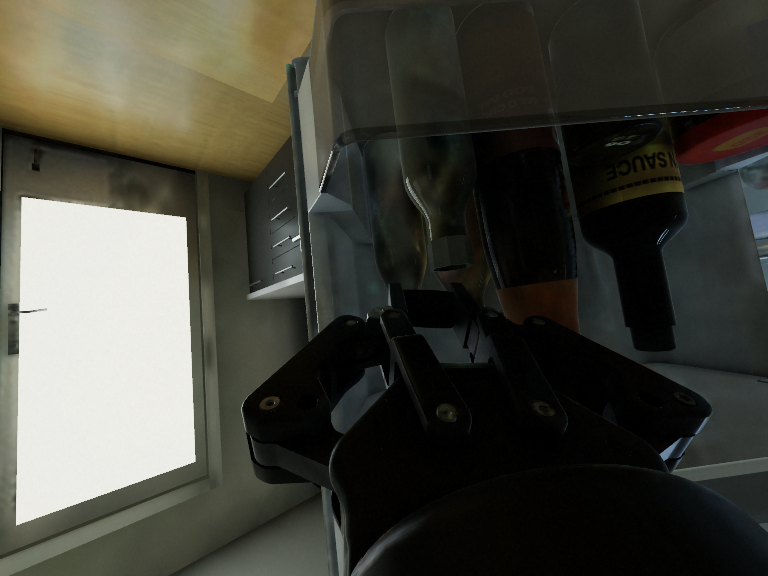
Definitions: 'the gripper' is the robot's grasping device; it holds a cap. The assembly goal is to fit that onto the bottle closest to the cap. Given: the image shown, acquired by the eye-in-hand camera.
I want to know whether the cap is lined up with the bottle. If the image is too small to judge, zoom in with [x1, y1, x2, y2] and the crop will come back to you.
[340, 200, 510, 370]
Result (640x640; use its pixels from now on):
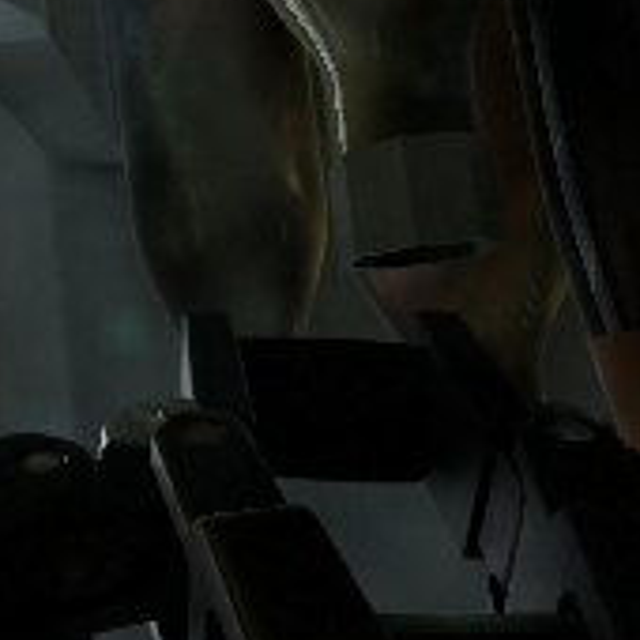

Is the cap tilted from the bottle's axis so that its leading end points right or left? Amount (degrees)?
right, 10°

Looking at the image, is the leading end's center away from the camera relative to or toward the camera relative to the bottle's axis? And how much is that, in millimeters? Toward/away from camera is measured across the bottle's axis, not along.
Can't tell exactly from this view: somewhere between 14.0 mm toward and 5.0 mm away. A closer look or another angle would help.

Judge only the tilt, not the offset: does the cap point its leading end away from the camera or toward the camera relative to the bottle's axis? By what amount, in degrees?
toward, 1°

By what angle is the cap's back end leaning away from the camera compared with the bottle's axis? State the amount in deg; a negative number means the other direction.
1

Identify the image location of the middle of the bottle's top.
(420, 256)

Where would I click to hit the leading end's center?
(331, 342)

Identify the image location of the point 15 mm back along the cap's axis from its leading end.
(326, 441)

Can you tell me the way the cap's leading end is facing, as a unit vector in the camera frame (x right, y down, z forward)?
[0.05, -1.00, 0.04]

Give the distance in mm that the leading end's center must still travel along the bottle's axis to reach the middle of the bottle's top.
12.1 mm

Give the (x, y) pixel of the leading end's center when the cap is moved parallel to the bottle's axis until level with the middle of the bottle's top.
(320, 263)
